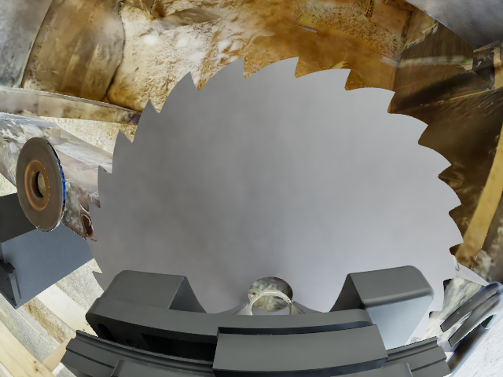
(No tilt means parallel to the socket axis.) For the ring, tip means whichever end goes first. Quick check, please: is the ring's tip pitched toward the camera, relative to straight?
No

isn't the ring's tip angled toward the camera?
no

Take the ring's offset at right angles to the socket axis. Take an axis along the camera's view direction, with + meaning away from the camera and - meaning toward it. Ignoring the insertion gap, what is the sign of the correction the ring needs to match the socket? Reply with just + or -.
-

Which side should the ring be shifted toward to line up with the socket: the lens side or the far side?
the lens side
